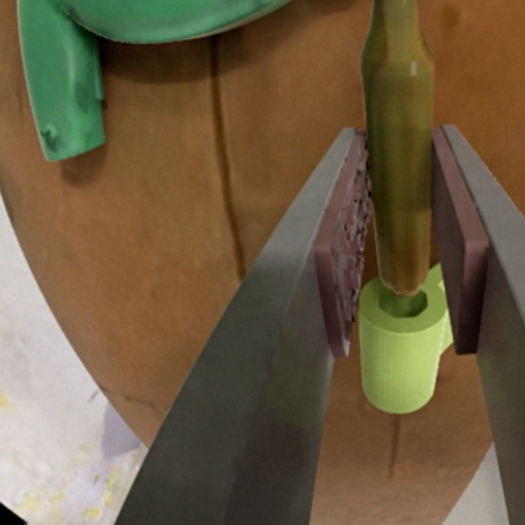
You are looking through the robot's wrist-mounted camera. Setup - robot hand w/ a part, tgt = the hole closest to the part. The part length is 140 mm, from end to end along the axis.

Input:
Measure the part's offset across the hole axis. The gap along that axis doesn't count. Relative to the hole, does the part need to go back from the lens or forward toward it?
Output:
Back from the lens, 3.7 mm.

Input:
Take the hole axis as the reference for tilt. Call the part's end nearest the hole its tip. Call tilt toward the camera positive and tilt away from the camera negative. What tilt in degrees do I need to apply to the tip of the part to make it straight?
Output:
+5°

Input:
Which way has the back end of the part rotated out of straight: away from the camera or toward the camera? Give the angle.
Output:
Toward the camera, 5°

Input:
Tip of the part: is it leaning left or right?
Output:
Right.
